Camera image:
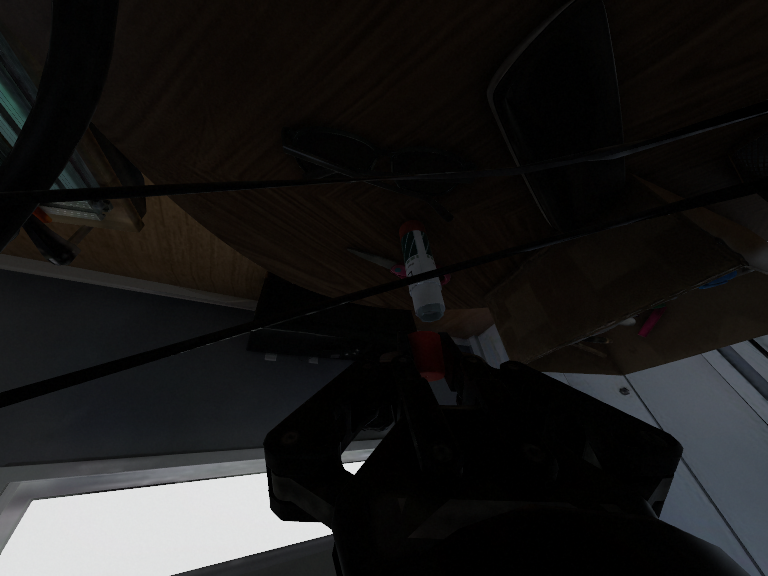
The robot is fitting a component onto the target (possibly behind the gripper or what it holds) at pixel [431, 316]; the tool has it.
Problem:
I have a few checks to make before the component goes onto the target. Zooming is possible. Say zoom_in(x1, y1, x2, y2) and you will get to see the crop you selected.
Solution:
zoom_in(360, 290, 480, 410)
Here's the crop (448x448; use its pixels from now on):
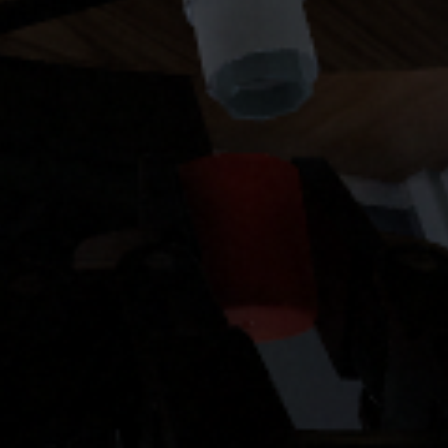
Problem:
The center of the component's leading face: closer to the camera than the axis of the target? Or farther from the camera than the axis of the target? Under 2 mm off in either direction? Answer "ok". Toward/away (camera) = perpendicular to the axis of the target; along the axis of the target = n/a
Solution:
closer
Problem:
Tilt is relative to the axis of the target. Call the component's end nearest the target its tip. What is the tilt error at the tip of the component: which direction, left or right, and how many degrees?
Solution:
Right, 4°
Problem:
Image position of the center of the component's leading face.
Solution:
(231, 182)
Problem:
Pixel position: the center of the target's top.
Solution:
(266, 98)
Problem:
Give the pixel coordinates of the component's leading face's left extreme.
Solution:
(162, 189)
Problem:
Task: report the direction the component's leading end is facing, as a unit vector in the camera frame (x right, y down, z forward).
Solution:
[0.00, -0.81, 0.59]
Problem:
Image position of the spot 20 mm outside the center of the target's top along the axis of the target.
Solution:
(287, 189)
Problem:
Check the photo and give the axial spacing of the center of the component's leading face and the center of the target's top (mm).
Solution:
18.2 mm
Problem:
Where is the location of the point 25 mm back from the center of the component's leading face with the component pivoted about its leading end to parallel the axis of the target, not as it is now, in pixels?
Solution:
(256, 316)
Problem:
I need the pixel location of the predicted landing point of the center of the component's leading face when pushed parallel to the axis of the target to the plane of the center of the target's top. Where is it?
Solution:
(215, 99)
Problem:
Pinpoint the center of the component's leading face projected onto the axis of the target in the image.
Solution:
(285, 180)
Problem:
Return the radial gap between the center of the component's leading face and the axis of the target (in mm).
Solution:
10.6 mm
